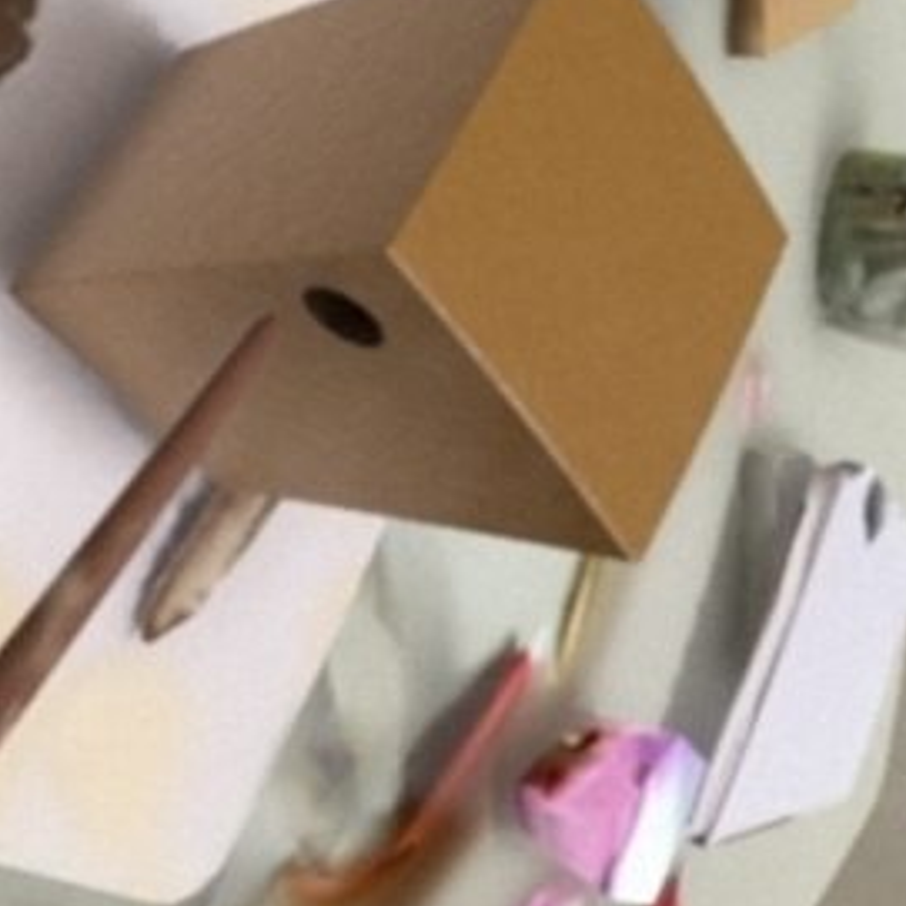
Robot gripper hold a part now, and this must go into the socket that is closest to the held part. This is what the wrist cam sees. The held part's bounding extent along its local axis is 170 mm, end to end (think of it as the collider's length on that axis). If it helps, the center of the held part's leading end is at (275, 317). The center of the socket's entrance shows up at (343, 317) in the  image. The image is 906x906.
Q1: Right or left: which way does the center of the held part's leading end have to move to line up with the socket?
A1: Right

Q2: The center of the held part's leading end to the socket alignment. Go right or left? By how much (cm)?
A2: Right, 0.50 cm

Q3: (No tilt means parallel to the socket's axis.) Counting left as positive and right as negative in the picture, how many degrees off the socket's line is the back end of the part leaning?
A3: 2°

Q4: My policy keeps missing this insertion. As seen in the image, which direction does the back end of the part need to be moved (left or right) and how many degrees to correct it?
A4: Right, 2 degrees

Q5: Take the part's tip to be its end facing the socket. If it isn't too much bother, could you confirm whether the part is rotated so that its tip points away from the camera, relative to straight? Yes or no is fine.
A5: No

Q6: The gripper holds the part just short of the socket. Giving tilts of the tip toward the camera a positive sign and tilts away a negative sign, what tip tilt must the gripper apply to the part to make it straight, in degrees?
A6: -2°
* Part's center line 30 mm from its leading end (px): (76, 591)

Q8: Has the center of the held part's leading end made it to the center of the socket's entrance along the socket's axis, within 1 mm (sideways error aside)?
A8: No
